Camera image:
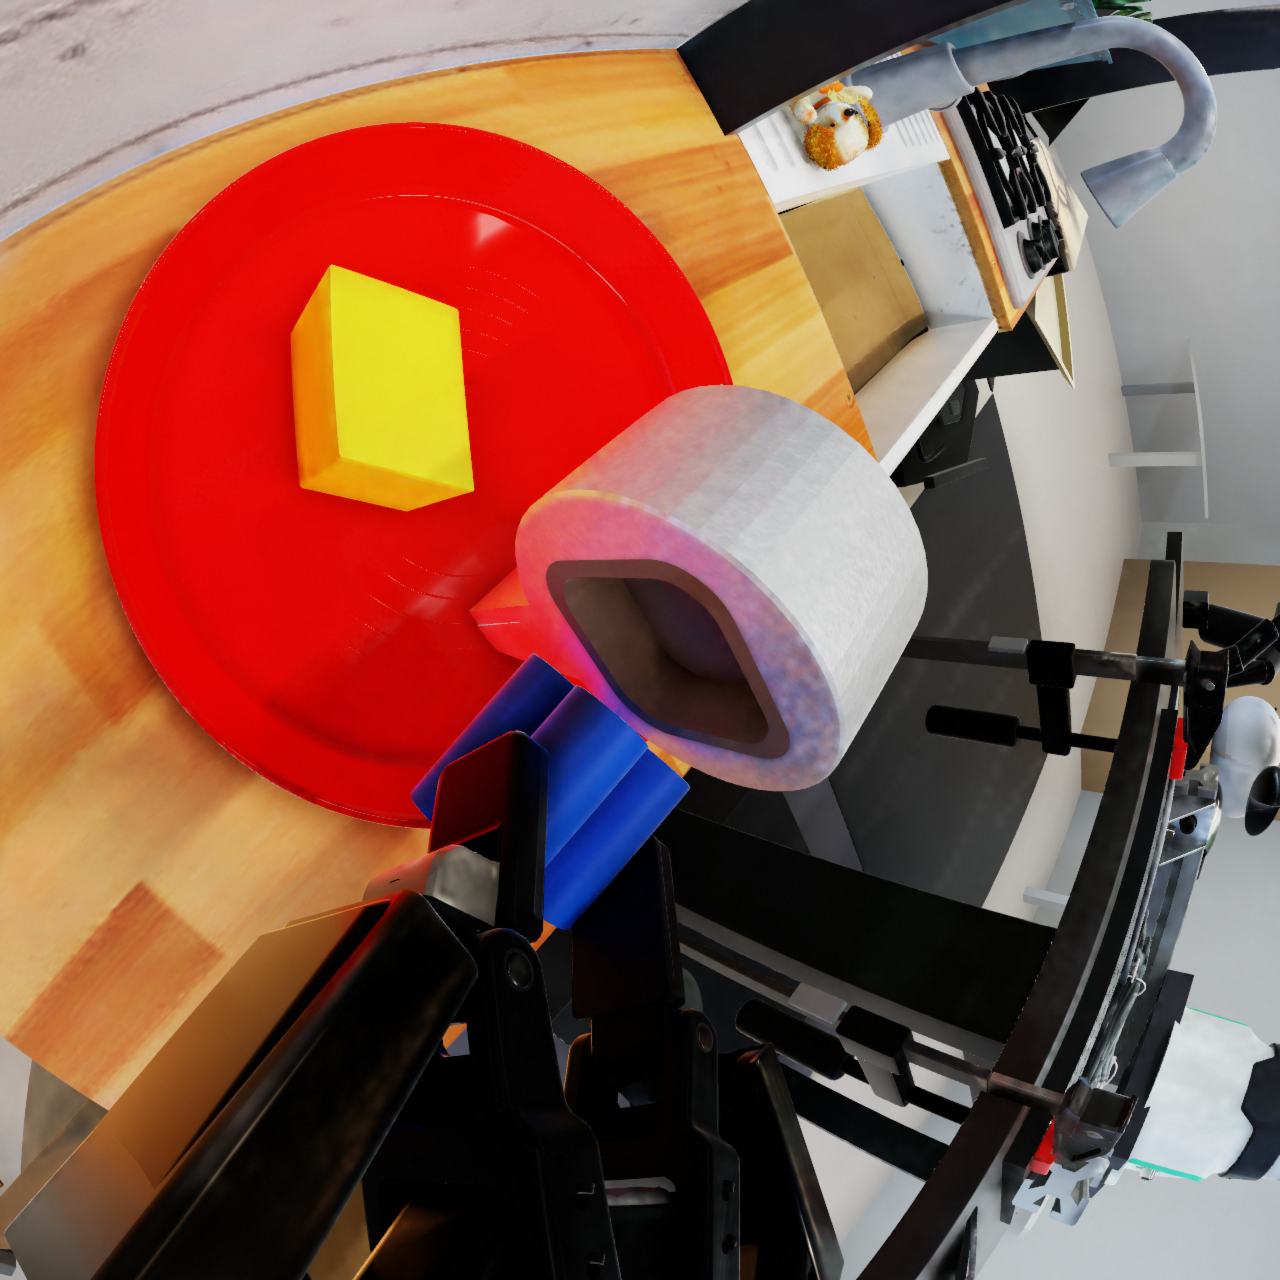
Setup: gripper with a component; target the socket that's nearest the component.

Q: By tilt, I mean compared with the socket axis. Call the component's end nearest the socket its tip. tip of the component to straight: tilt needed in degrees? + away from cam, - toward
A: +15.9°
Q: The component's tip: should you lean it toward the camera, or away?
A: away
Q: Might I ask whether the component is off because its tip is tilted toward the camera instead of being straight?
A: Yes
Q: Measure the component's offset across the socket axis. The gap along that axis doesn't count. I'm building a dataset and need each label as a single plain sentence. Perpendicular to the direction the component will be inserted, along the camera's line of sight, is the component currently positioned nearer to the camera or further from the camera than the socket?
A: It is positioned further from the camera.
